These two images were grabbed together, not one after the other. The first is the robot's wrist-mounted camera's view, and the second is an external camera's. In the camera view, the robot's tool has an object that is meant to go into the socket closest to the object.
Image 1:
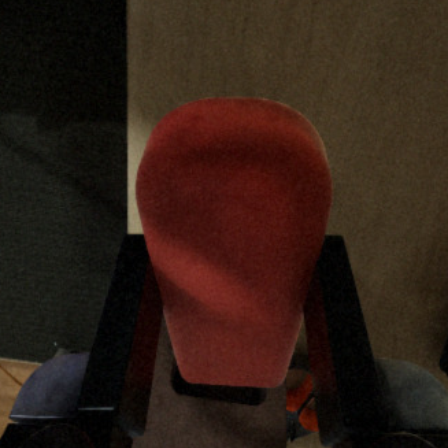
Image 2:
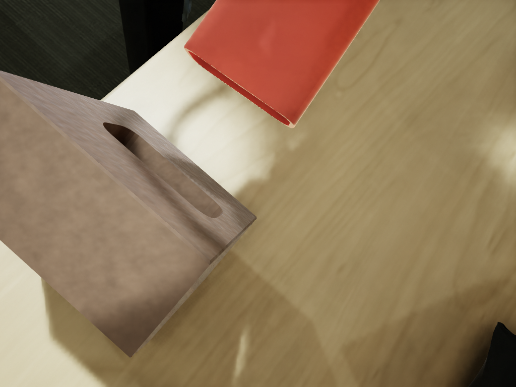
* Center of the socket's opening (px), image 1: (220, 370)
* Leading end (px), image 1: (232, 358)
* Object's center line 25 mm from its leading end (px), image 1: (232, 333)
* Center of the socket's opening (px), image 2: (166, 169)
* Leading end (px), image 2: (239, 90)
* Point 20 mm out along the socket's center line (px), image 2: (203, 123)
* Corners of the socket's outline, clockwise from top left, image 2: (94, 120), (129, 127), (227, 211), (210, 221)
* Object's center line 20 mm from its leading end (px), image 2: (275, 38)
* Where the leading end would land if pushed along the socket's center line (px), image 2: (170, 175)
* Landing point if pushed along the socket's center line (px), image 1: (225, 376)

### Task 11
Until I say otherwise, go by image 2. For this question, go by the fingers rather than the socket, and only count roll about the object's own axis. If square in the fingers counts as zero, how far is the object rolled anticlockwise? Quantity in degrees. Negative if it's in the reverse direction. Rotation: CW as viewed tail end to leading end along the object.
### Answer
-1

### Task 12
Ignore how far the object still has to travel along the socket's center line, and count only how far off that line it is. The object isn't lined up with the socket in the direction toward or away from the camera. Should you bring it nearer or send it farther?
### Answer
Farther

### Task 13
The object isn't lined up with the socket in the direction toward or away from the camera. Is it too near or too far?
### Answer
Too near

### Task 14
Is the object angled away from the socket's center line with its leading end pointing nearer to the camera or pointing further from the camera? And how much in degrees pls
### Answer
6° nearer

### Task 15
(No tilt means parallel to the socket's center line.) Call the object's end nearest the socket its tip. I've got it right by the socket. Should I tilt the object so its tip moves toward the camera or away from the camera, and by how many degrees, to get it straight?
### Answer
Tip away from the camera, 6°

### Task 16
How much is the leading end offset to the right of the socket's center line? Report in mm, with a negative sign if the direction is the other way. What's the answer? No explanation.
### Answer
2.4

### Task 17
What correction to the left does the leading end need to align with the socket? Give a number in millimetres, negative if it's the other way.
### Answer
2.4

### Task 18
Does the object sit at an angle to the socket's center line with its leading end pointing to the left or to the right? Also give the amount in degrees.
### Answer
4° right

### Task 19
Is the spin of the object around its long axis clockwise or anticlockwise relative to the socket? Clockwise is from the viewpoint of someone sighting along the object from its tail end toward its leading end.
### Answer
Anticlockwise

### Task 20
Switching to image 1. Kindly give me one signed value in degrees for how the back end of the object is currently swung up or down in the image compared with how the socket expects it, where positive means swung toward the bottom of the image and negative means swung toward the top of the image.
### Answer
-6°

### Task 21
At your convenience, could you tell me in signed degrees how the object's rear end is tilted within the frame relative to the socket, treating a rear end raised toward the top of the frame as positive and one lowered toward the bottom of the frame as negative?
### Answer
+6°
